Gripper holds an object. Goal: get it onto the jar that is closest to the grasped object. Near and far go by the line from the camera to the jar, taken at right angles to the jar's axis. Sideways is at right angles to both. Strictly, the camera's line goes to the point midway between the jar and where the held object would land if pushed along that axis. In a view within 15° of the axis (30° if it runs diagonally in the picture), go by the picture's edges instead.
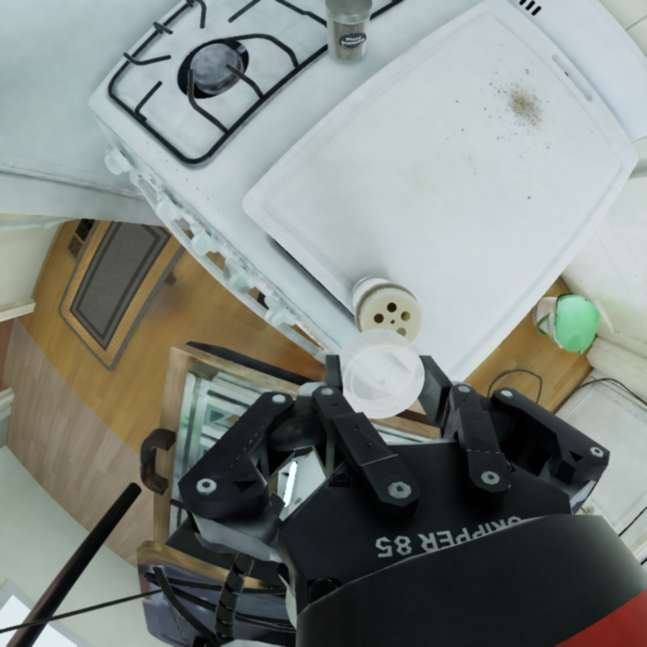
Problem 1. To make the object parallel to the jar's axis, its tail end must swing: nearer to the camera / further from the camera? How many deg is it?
Nearer, 6°
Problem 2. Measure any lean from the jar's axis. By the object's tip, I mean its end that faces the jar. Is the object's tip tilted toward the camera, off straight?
Yes.
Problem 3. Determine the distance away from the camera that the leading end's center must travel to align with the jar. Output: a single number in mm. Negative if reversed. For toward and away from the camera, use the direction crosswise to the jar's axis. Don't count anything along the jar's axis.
-9.9
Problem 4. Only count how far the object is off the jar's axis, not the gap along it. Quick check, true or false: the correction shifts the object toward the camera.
True
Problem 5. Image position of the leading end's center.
(376, 367)
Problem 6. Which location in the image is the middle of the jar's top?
(392, 321)
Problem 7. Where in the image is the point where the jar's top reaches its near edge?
(377, 293)
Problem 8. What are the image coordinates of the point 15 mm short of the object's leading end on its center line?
(381, 380)
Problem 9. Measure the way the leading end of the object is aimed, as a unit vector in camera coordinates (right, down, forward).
[-0.01, -0.31, 0.95]
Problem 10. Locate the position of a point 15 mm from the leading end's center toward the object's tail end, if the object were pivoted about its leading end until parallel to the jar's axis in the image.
(380, 377)
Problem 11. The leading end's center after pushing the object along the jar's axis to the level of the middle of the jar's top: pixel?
(371, 351)
